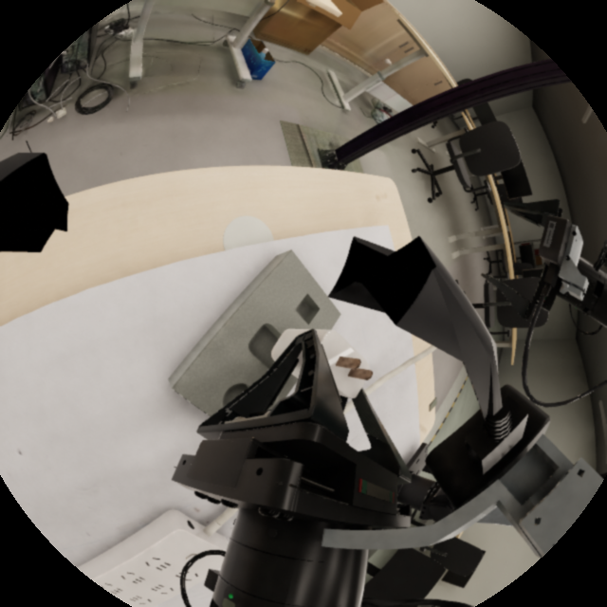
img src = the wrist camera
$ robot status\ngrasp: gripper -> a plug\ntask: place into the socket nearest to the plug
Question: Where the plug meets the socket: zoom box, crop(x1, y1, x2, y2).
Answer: crop(190, 260, 360, 430)
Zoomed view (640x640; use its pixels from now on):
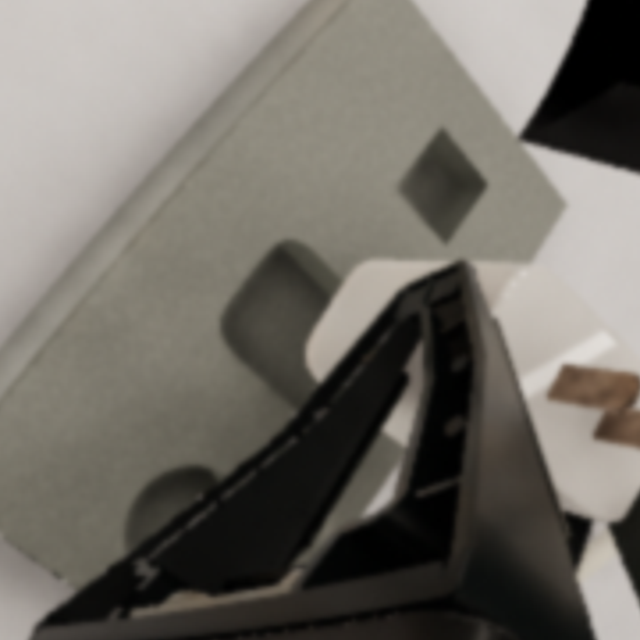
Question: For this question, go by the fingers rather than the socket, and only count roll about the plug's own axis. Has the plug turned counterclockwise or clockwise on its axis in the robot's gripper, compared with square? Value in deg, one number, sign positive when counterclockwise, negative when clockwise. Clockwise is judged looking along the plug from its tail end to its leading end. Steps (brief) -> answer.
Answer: Across its leading end, its midline runs from (374, 425) to (439, 316)
Square in the fingers, that would run from (370, 422) to (443, 319)
So it's rolled about 5° counterclockwise
So: 5
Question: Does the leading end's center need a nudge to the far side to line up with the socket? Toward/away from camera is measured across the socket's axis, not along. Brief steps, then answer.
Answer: Leading end at (407, 370), socket at (323, 349)
Gap along the axis ≈ 20.4 mm
Pushed straight in, it lands at (353, 356)
Its miss has a component of 30.3 px to the far side
Scale that way ≈ 3.87 px/mm
Offset = 30.3 / 3.87 = 7.8 mm
So: No
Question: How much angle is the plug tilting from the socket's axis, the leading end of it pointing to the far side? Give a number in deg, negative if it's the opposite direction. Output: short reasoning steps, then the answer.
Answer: Leading end at (407, 370)
50 mm back along its center line: (584, 403)
If it were straight, that would be at (592, 410)
The difference has a component of 9.0 px to the near side
At about 4.11 px/mm, that's 9.0 / 4.11 = 2.2 mm
Its tail end leans asin(2.2 / 50) = 3° that way, so its leading end points to the far side
So: 3
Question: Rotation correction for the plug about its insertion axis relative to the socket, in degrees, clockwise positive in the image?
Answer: +5
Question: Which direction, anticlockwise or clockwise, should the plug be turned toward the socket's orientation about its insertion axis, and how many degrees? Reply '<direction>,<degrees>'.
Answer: clockwise,5
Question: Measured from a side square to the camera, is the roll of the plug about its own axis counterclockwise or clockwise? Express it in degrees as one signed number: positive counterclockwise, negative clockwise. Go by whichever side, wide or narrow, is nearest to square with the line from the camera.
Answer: -23
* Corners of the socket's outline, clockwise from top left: (289, 225), (425, 365), (357, 463), (206, 328)
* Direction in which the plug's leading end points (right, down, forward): [-0.57, 0.07, 0.81]
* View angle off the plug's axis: 35°
